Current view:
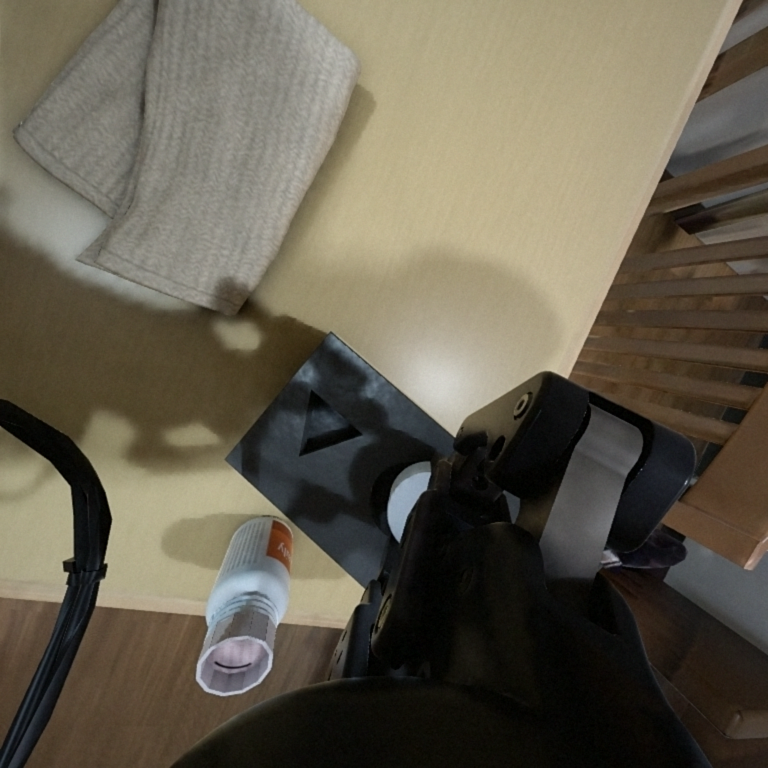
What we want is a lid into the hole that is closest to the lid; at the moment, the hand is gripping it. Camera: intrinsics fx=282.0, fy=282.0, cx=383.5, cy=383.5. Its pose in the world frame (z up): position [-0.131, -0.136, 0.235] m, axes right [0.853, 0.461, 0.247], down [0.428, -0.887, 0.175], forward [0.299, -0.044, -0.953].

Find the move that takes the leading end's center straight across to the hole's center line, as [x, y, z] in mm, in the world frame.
[-6.9, -8.9, -2.7]
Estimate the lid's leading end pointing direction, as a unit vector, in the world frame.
[0.39, 0.03, -0.92]
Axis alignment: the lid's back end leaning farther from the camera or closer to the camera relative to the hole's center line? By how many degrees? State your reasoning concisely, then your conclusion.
If it were straight, the lid would be seen about 23° from end-on
It's seen about 23° from end-on
Its back end leans 23 - 23 = 0°
Answer: 0°
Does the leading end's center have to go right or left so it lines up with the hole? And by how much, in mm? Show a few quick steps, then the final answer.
Leading end at [429, 500], hole at [410, 503]
Gap along the axis ≈ 6.7 mm
Pushed straight in, it lands at [428, 496]
Its miss has a component of 19.2 px right
Scale that way ≈ 1.73 px/mm
Offset = 19.2 / 1.73 = 11.1 mm
Answer: left, 11.1 mm
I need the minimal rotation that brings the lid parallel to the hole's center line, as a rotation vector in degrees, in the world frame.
[-1, 2, -1]
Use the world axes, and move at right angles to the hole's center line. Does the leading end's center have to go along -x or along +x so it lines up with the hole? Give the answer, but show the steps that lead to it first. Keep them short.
Move right ≈ -11.1 mm, along [0.78, 0.55, 0.31]
Move farther from the camera ≈ 3.4 mm, along [0.51, -0.83, 0.20]
x: -11.1 × 0.78 + 3.4 × 0.51 = -6.9 mm
Answer: -x
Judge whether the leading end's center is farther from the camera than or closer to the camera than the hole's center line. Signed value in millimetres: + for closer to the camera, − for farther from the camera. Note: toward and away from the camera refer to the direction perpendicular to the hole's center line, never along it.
3.4
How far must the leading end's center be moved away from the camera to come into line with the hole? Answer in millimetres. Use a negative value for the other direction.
3.4
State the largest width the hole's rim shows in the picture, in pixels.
84 px
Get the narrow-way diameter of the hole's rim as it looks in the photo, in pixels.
80 px
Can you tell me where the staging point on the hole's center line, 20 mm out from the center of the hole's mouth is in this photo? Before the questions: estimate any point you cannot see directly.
[410, 519]
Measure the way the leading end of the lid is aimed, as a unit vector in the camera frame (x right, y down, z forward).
[0.12, -0.02, 0.99]
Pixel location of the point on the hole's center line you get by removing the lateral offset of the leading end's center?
[410, 508]
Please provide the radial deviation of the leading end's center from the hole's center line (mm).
11.6 mm
